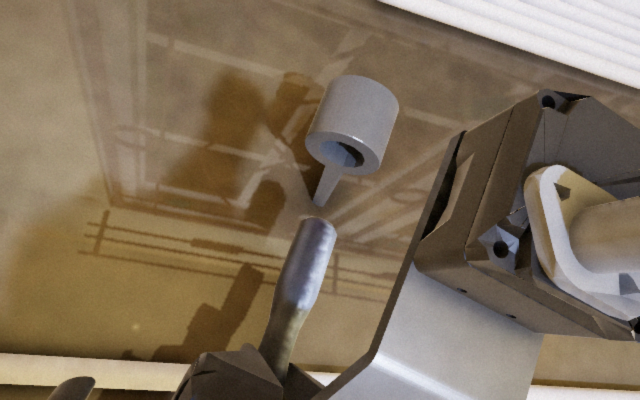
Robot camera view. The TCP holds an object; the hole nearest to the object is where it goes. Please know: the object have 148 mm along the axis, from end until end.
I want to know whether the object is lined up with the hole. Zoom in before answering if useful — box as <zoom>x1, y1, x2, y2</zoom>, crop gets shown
<zoom>160, 110, 440, 390</zoom>
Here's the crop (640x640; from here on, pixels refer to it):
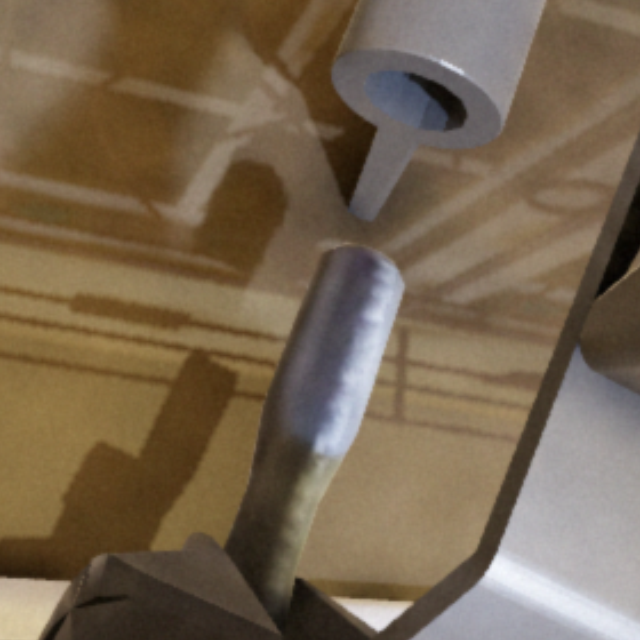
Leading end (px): (363, 263)
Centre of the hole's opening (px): (415, 101)
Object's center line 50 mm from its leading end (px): (276, 519)
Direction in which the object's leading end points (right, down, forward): [0.28, -0.79, 0.55]
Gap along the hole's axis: 33.4 mm
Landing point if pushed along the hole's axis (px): (420, 111)
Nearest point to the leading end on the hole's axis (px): (357, 255)
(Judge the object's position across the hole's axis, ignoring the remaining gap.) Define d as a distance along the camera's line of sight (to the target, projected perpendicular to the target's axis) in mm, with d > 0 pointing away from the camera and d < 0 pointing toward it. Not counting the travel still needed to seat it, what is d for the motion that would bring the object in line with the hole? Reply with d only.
-3.0
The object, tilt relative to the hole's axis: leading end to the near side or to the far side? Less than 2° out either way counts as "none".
Far side
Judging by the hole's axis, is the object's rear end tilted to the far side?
No
